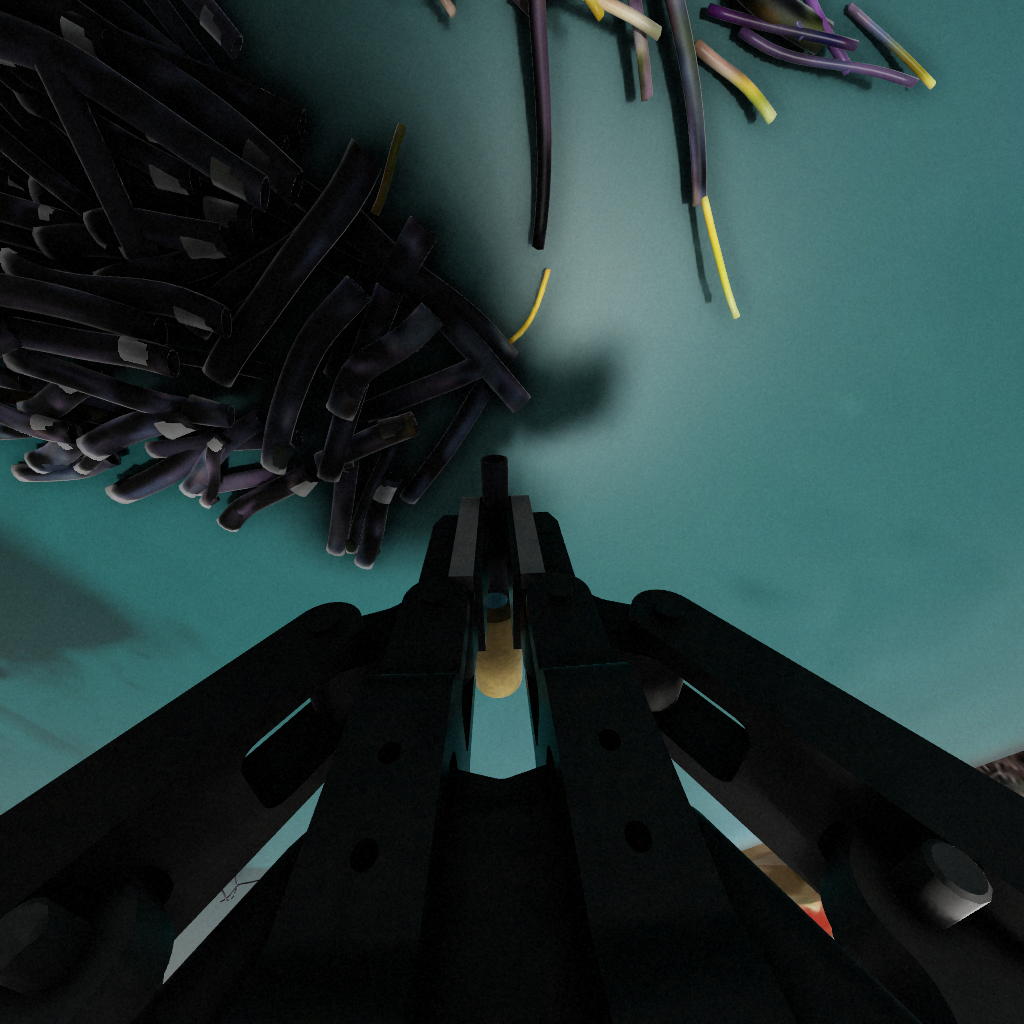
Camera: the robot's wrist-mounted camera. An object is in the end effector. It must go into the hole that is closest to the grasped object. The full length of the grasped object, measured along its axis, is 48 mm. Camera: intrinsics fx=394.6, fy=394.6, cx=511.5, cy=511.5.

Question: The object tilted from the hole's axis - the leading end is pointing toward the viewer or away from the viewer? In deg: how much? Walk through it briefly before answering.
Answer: If it were straight, the object would be seen about 44° from end-on
It's seen about 41° from end-on
Its tail end leans 44 - 41 = 3° toward the viewer, so its leading end points away from the viewer
So: 3° away

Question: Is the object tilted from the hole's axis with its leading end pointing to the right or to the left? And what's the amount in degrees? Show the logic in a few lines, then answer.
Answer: Leading end at (498, 587)
30 mm back along its center line: (496, 515)
If it were straight, that would be at (495, 511)
The difference has a component of 0.6 px to the right
At about 3.61 px/mm, that's 0.6 / 3.61 = 0.2 mm
Its tail end leans asin(0.2 / 30) = 0° that way
So: 0°

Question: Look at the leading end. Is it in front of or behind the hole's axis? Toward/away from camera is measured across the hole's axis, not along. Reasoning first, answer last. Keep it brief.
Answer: Leading end at (498, 587), hole at (494, 600)
Gap along the axis ≈ 3.6 mm
Pushed straight in, it lands at (498, 595)
Its miss has a component of 4.9 px away from the viewer
Scale that way ≈ 2.32 px/mm
Offset = 4.9 / 2.32 = 2.1 mm
So: behind
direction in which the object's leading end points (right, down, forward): [0.00, 0.78, 0.62]
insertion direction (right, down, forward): [0.01, 0.81, 0.58]
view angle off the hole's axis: 42°
